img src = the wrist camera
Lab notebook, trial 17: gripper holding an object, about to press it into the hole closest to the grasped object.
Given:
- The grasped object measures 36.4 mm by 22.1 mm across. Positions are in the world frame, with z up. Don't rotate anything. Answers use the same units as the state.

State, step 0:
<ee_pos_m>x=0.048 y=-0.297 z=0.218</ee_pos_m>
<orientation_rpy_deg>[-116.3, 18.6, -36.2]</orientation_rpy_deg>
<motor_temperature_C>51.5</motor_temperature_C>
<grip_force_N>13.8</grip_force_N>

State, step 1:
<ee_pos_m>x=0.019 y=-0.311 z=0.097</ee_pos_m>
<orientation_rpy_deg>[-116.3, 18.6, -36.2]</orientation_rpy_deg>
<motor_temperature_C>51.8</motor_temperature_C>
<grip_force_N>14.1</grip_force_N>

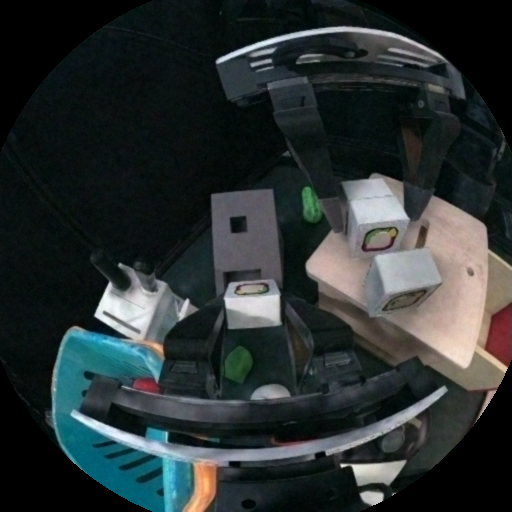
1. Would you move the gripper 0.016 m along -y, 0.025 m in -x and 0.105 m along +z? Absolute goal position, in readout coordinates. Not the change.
x=-0.006 y=-0.327 z=0.202
